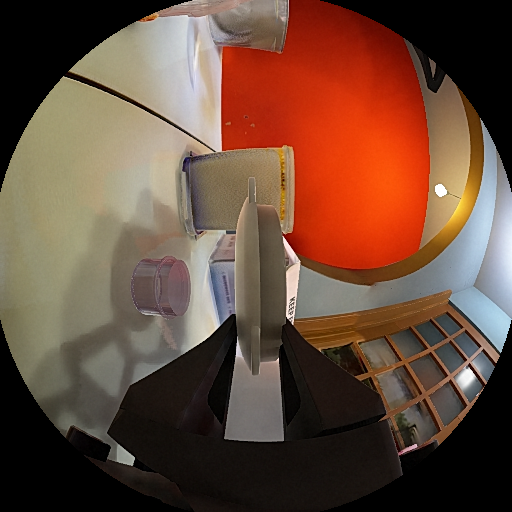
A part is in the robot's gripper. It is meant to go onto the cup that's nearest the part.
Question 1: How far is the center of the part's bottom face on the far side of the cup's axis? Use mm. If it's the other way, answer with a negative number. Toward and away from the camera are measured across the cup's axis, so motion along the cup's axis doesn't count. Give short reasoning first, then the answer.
Leading end at (239, 283), cup at (180, 288)
Gap along the axis ≈ 38.9 mm
Pushed straight on, it lands at (193, 283)
Its miss has a component of 12.9 px further from the camera
Scale that way ≈ 0.47 px/mm
Offset = 12.9 / 0.47 = 27.4 mm
=> 27.4
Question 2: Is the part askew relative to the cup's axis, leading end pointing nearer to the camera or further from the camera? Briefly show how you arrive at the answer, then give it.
If it were straight, the part would be seen about 84° from end-on
It's seen about 87° from end-on
Its back end leans 87 - 84 = 3° further from the camera, so its leading end points nearer to the camera
=> Nearer
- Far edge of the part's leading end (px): (241, 284)
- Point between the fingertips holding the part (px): (258, 322)
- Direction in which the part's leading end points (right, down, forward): [-1.00, 0.01, -0.05]
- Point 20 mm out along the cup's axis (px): (207, 288)
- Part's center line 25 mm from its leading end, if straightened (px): (269, 283)
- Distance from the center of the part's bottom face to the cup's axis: 27.3 mm
